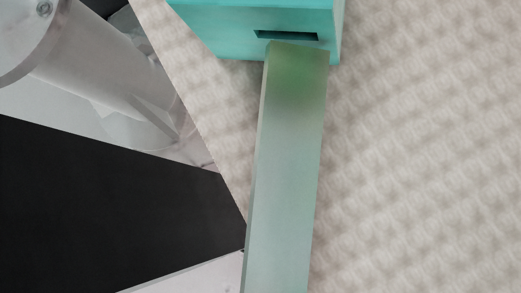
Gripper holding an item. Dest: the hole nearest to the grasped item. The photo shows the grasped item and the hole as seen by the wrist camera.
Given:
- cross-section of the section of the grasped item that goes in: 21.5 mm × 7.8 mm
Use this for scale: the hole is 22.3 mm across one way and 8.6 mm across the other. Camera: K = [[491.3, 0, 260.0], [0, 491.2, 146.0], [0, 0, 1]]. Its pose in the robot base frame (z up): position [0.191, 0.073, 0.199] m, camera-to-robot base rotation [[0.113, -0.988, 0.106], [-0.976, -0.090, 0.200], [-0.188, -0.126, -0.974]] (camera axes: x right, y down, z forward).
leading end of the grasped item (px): (297, 48)
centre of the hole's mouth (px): (286, 35)
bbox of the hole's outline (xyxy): [253, 29, 318, 41]
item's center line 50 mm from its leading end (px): (283, 190)
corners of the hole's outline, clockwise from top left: (253, 29), (316, 32), (318, 41), (257, 38)
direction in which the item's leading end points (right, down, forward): [0.11, -0.99, 0.10]
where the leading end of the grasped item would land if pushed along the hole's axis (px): (299, 36)
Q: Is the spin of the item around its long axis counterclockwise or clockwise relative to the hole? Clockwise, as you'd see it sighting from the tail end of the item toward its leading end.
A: clockwise
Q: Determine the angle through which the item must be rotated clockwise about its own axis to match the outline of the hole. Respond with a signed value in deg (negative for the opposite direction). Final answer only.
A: -22.7
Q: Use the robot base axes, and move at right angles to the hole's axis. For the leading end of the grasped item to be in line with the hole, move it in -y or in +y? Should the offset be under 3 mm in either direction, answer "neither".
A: +y
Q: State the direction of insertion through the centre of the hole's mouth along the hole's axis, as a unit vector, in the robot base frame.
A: [1.00, 0.00, 0.00]
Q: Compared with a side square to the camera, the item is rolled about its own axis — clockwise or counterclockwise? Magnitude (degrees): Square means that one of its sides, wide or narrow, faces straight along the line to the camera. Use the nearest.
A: clockwise, 14.3°
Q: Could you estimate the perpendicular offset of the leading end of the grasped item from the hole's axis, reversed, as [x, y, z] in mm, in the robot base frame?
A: [0.0, 4.5, 0.5]
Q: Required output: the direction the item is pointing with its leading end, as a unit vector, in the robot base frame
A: [1.00, 0.01, 0.00]
